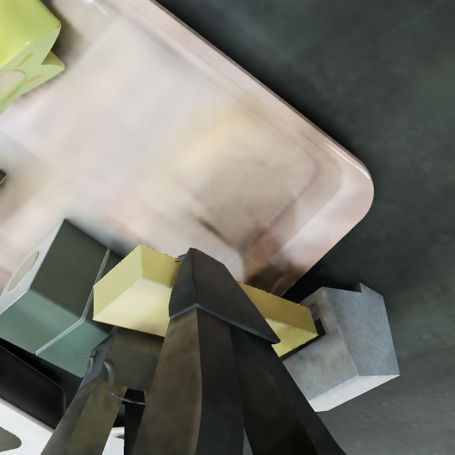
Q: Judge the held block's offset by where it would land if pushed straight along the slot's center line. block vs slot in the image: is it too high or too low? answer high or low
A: low
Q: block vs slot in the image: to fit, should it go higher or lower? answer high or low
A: high
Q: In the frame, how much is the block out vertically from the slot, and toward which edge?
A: 1 mm, toward the bottom edge
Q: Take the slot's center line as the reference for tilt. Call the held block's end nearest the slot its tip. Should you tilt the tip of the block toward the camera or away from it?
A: toward
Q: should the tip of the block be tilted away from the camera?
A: no
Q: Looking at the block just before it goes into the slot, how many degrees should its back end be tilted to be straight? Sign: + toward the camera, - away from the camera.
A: -3°
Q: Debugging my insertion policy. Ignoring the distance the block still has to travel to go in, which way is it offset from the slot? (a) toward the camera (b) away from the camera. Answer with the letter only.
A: a
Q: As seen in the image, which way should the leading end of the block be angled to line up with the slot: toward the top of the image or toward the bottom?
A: top
